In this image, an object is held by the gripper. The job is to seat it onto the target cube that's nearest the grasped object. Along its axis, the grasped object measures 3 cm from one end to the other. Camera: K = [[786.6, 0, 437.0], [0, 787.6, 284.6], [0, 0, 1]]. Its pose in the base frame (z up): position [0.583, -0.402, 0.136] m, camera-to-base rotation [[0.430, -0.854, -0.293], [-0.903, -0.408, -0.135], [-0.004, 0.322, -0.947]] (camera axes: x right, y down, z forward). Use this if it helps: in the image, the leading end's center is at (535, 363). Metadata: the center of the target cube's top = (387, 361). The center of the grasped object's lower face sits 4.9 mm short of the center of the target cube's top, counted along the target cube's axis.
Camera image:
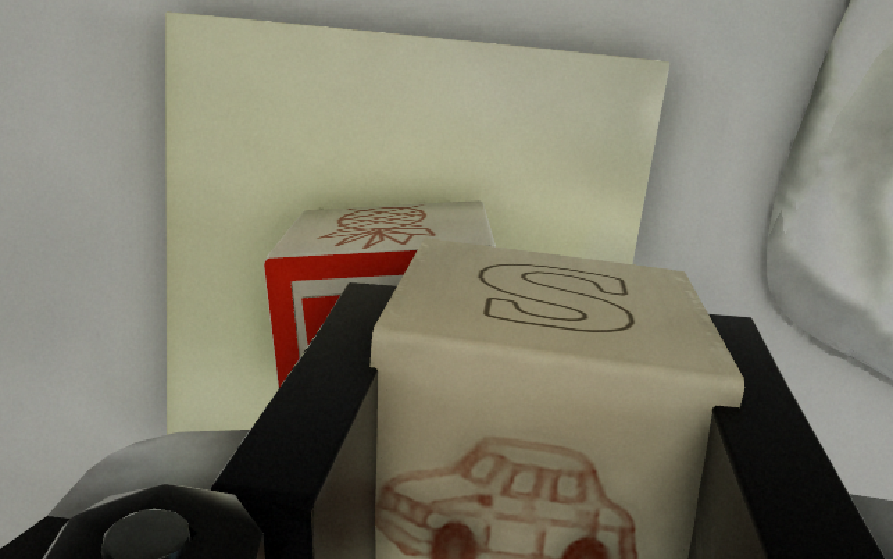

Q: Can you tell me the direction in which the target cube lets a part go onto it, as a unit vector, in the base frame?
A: [0.00, 0.00, -1.00]
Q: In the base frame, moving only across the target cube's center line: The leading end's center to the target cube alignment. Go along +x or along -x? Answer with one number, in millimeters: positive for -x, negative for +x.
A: +9.7
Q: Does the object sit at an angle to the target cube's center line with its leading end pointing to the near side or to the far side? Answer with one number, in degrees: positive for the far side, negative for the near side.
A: 0
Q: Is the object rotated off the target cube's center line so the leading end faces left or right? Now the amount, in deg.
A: Right, 7°
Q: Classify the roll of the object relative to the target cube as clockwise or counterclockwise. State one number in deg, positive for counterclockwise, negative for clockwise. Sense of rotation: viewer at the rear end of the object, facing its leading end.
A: -9
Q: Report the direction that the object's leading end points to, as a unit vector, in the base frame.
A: [0.06, -0.11, -0.99]
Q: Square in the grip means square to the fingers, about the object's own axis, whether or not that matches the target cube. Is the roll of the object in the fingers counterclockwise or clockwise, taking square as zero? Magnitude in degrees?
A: Clockwise, 3°
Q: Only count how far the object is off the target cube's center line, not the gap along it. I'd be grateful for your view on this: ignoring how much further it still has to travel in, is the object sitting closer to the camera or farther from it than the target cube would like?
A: closer
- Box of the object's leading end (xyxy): [406, 234, 683, 483]
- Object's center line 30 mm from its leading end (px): (530, 509)
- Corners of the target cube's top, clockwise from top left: (259, 257), (498, 245), (504, 456), (286, 466)
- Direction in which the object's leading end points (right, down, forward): [0.13, -0.33, 0.94]
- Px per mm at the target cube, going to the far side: 7.1
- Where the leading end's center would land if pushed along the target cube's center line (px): (531, 347)
